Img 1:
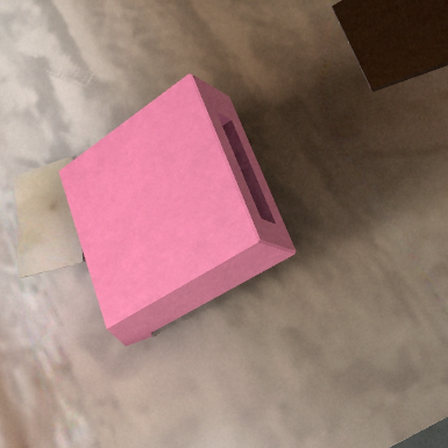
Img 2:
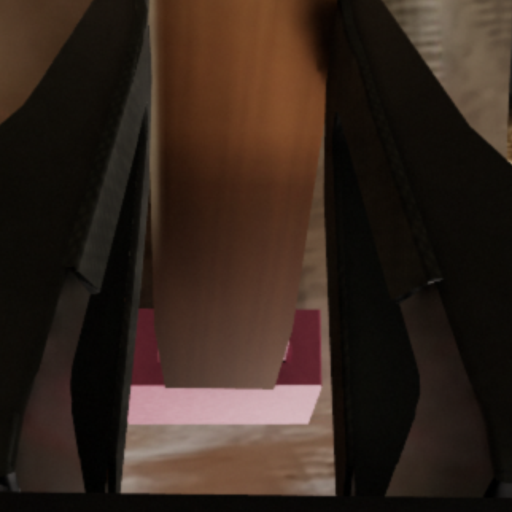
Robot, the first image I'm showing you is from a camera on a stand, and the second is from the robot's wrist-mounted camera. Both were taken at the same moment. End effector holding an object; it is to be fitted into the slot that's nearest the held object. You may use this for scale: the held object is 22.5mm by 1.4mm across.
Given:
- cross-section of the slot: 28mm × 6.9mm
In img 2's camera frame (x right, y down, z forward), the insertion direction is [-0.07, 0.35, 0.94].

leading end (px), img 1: (351,48)
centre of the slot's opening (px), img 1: (245,166)
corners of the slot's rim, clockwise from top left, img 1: (216,111), (231,119), (276,224), (261,218)
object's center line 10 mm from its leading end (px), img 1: (405,23)
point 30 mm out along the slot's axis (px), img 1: (367,88)
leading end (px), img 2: (219,385)
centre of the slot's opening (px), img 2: (225,346)
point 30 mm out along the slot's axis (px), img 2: (224,306)
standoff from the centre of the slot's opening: 33.3 mm
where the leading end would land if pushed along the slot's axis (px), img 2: (220,420)
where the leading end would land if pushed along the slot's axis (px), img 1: (207,145)
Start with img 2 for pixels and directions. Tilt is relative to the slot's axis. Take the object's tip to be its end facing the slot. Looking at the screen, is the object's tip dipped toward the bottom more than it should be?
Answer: Yes
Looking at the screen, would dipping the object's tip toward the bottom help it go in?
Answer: No
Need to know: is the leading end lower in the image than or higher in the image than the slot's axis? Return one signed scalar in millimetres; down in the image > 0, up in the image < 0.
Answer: 15.5
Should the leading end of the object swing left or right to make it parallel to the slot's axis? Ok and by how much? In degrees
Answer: 2° right
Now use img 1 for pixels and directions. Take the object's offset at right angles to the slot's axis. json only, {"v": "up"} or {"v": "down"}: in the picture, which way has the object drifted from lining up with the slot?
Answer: {"v": "up"}
